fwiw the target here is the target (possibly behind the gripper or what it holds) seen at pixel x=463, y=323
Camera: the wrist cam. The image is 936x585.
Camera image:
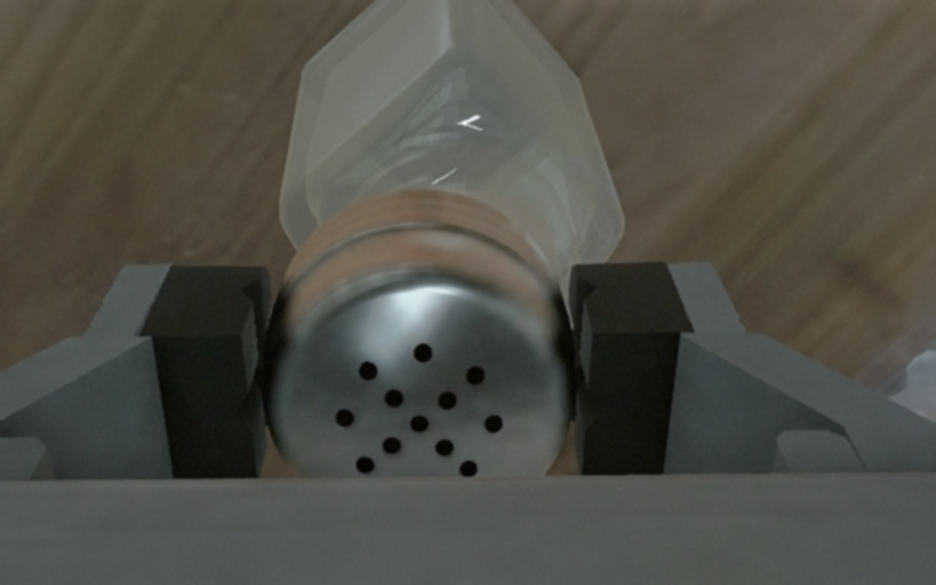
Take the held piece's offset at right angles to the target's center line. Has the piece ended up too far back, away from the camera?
No

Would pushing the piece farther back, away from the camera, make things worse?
No

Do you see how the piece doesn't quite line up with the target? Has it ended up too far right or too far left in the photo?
It's ended up too far left.

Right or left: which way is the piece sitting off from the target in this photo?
left

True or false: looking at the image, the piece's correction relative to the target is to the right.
True

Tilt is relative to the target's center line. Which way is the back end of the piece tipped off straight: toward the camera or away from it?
The back end is tipped toward the camera.
